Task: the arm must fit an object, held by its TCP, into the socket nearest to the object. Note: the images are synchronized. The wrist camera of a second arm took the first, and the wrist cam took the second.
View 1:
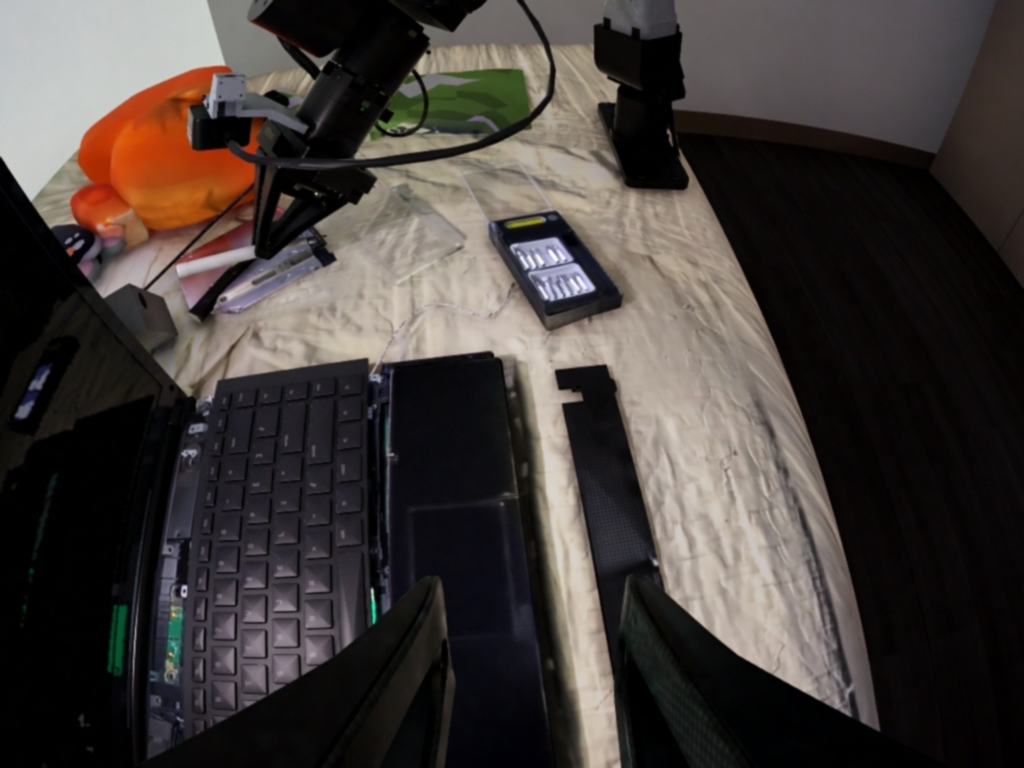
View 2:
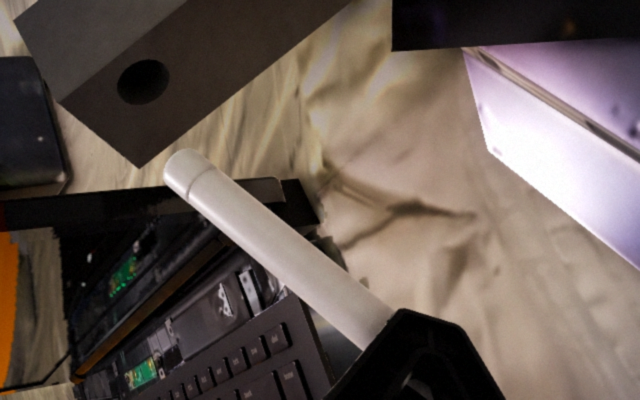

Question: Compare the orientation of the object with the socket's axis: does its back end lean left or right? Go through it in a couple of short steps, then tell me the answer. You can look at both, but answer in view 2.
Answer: Leading end at [177, 164]
50 mm back along its center line: [335, 294]
If it were straight, that would be at [280, 326]
The difference has a component of 64.1 px right
At about 4.96 px/mm, that's 64.1 / 4.96 = 12.9 mm
Its back end leans asin(12.9 / 50) = 15° that way, so its leading end points left
Final answer: Right
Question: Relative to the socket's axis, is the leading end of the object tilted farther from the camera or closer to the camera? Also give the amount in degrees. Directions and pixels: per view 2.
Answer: 7° closer
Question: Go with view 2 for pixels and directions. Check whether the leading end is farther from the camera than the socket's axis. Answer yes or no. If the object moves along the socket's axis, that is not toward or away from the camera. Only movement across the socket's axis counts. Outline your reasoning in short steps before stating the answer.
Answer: View 2: leading end at [177, 164], socket at [143, 82]
View 1: leading end at [177, 271], socket at [142, 300]
Let g be the gap along the axis, d the offset away from view 2's camera, and s the offset to the right in view 2
s ≈ -4.0 mm
In view 2 it looks 19.6 mm out along the axis: 0.67 g + 0.74 d + 0.01 s = 19.6
In view 1 it looks 34.1 mm out along the axis: 0.97 g - 0.11 d + 0.23 s = 34.1
Solving: g = 35.5 mm, d = -5.6 mm
Final answer: No
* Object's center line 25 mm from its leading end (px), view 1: [207, 263]
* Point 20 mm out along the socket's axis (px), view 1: [163, 288]
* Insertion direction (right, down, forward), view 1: [-0.84, 0.44, -0.30]
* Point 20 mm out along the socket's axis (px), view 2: [174, 128]
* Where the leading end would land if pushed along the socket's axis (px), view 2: [121, 76]
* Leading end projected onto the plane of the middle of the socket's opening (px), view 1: [138, 292]
